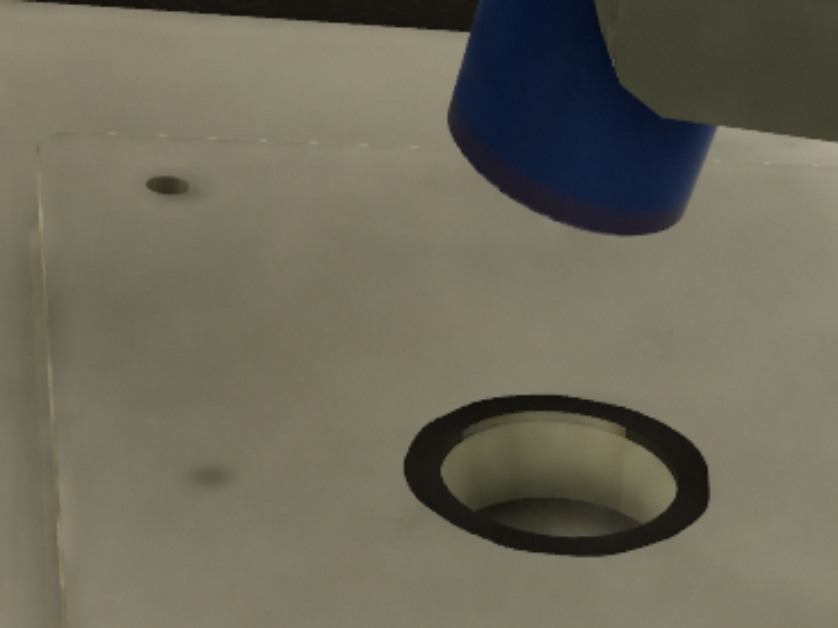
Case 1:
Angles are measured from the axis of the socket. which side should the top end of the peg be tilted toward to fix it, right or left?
left
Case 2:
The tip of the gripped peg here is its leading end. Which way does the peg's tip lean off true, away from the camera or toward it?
Away
